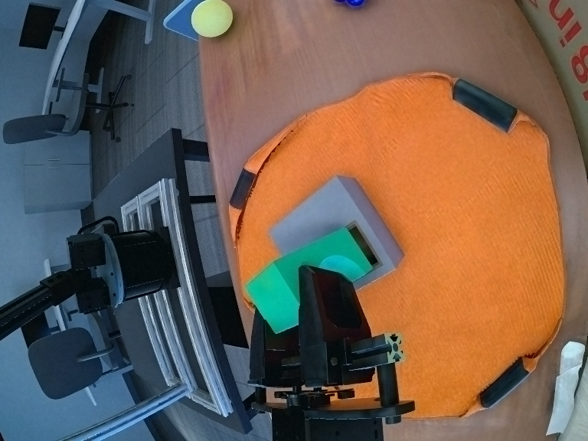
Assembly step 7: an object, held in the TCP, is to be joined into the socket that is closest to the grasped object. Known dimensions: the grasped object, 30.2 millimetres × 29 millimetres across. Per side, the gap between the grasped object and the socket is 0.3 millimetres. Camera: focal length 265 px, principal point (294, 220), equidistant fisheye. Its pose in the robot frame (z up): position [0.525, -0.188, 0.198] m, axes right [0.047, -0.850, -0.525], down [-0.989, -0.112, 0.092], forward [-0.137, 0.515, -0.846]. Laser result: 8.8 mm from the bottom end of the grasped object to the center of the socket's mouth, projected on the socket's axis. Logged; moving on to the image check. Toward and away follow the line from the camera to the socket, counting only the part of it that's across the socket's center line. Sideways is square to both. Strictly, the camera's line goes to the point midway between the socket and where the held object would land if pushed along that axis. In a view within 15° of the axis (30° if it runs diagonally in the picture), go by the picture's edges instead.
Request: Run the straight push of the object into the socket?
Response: Not yet. Tilt the object's rear end 12.7 degrees towards the camera, pivoting on its leading end. Then guide it straight in.
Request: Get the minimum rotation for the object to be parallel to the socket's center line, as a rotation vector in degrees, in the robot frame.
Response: [9, 9, 0]
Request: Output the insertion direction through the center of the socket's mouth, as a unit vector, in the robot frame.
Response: [0.00, 0.00, -1.00]
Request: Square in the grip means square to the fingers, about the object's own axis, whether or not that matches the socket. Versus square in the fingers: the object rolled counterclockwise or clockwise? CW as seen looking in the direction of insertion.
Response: Counterclockwise
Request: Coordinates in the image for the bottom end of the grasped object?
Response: (342, 258)
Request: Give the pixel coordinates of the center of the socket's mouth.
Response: (347, 255)
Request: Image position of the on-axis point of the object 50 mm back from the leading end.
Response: (287, 293)
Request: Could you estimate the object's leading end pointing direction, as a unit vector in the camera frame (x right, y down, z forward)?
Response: [0.65, -0.23, 0.72]
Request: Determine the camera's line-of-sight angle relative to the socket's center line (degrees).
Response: 23.8 degrees
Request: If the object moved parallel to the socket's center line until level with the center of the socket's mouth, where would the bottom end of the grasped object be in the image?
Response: (347, 255)
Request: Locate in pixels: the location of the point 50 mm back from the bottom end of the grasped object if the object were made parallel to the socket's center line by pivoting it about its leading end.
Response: (301, 282)
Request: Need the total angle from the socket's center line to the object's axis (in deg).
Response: 12.8 degrees
